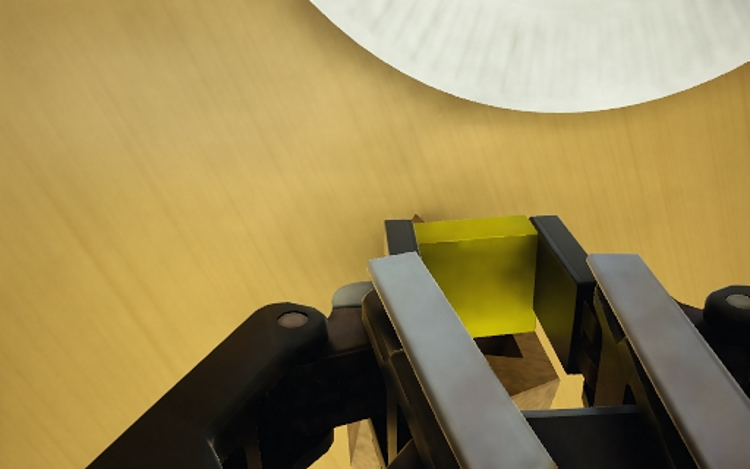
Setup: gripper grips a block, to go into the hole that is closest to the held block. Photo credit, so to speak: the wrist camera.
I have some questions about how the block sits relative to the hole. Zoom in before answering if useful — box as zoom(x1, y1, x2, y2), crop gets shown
zoom(370, 200, 600, 430)
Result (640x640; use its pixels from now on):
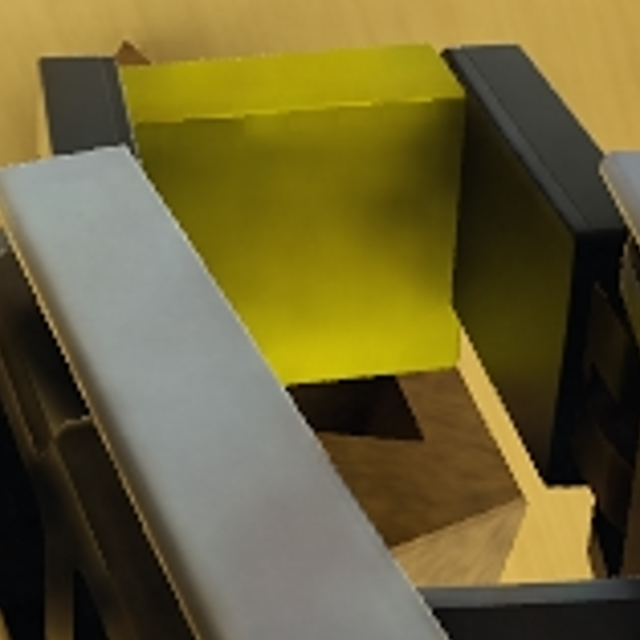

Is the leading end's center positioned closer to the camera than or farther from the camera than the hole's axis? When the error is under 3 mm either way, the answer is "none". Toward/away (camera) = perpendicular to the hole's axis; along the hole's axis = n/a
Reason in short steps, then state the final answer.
Leading end at [268, 352], hole at [245, 383]
Gap along the axis ≈ 9.0 mm
Pushed straight in, it lands at [245, 431]
Its miss has a component of 45.8 px closer to the camera
Scale that way ≈ 5.81 px/mm
Offset = 45.8 / 5.81 = 7.9 mm
Answer: closer

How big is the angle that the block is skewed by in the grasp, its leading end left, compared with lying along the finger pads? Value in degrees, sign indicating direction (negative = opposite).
0

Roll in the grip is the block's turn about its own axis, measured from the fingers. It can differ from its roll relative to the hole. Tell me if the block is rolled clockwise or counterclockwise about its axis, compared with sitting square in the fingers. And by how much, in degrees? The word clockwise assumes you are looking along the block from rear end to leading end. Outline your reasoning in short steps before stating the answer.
Across its leading end, its midline runs from [96, 369] to [436, 335]
Square in the fingers, that would run from [93, 360] to [442, 344]
So it's rolled about 6° counterclockwise
Answer: 6 degrees counterclockwise

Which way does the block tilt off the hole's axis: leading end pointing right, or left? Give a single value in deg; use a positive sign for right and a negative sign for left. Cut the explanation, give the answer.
12

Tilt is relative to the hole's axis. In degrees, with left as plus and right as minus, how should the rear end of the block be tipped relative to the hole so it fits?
-12°

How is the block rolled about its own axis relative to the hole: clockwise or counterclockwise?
counterclockwise

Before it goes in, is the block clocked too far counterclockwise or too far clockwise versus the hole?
counterclockwise

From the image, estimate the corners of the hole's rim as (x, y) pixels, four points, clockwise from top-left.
[69, 326], [387, 358], [426, 442], [87, 411]

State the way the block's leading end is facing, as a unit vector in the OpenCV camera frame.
[0.02, 0.91, 0.40]

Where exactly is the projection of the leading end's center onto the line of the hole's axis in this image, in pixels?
[267, 306]

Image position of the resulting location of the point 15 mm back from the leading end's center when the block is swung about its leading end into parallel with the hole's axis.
[310, 211]

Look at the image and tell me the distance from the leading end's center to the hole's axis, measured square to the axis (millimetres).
8.0
